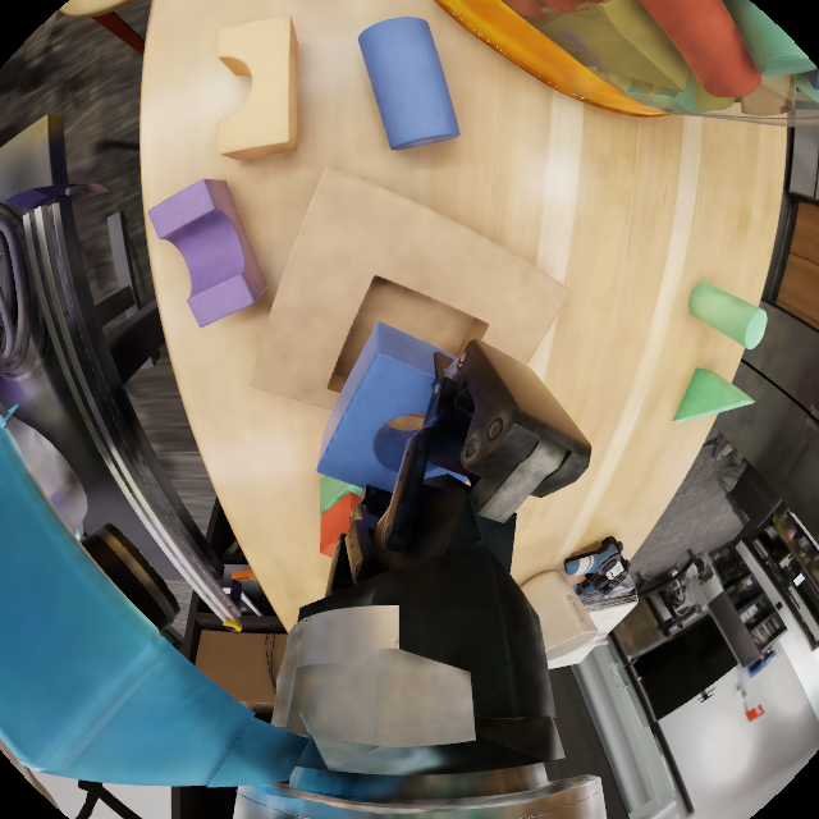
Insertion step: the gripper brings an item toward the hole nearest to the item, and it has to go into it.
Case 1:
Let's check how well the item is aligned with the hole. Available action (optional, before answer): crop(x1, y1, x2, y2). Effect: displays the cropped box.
crop(230, 170, 540, 480)
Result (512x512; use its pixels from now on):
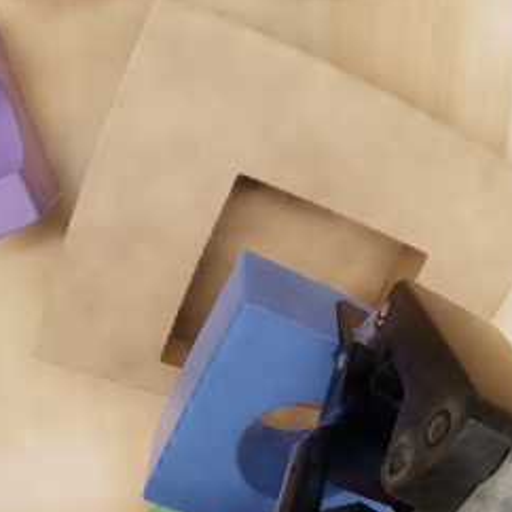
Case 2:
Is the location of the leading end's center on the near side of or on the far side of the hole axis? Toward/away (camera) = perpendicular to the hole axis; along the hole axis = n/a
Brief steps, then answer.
Leading end at (295, 385), hole at (293, 307)
Gap along the axis ≈ 24.9 mm
Pushed straight in, it lands at (284, 350)
Its miss has a component of 38.5 px to the far side
Scale that way ≈ 2.36 px/mm
Offset = 38.5 / 2.36 = 16.3 mm
=> far side
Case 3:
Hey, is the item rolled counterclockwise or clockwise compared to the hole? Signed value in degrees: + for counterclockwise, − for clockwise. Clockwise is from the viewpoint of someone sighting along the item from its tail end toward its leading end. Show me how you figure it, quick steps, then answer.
Across its leading end, its midline runs from (193, 344) to (387, 423)
Matched to the hole, that would run from (191, 348) to (389, 420)
So it's rolled about 2° clockwise
=> -2
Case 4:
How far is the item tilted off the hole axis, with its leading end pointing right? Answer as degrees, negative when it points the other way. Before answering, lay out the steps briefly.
Leading end at (295, 385)
20 mm back along its center line: (299, 420)
If it were straight, that would be at (306, 419)
The difference has a component of 6.4 px left
At about 3.16 px/mm, that's 6.4 / 3.16 = 2.0 mm
Its tail end leans asin(2.0 / 20) = 6° that way, so its leading end points right
=> 6
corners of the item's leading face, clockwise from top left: (243, 246), (445, 342), (335, 492), (153, 427)
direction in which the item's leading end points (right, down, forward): [-0.07, -0.56, 0.82]
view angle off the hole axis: 27°
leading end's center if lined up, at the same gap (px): (305, 339)
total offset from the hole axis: 18.2 mm
